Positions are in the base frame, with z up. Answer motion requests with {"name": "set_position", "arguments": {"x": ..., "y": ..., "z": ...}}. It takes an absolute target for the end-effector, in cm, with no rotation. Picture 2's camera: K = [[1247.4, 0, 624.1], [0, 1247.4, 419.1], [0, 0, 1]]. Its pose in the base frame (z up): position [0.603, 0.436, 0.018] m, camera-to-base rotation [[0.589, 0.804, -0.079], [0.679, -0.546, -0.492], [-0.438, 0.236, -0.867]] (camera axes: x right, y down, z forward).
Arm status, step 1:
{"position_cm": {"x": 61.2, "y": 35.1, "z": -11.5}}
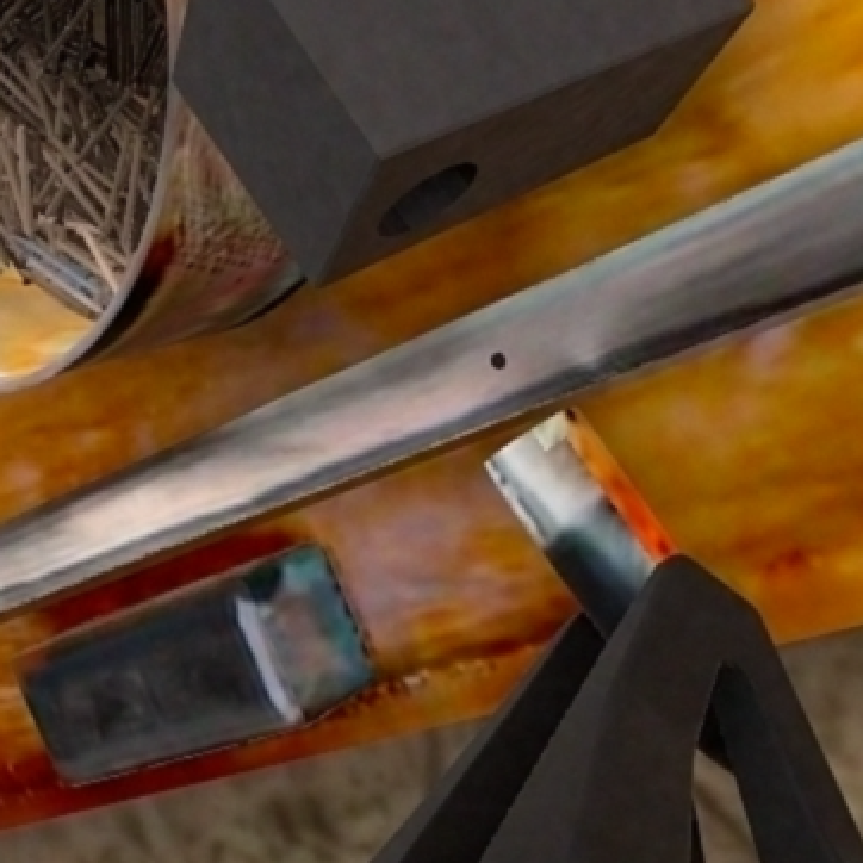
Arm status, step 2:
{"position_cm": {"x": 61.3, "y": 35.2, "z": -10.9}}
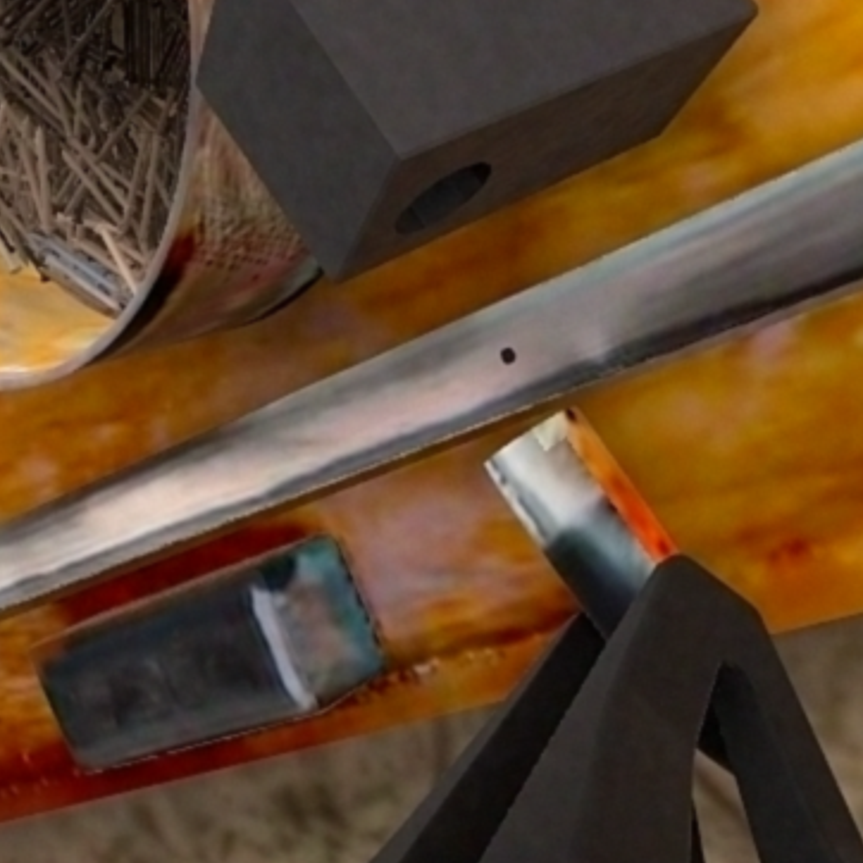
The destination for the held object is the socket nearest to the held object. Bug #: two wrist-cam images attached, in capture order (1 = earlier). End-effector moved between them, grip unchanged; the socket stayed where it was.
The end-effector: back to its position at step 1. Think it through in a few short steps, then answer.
Now at {"x": 61.3, "y": 35.2, "z": -10.9}
Move by {"x": -0.1, "y": -0.1, "z": -0.6}
x: 61.3 - 0.1 = 61.2
y: 35.2 - 0.1 = 35.1
z: -10.9 - 0.6 = -11.5
Final answer: {"name": "set_position", "arguments": {"x": 61.2, "y": 35.1, "z": -11.5}}
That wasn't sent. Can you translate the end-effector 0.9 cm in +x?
{"name": "set_position", "arguments": {"x": 62.2, "y": 35.2, "z": -10.9}}
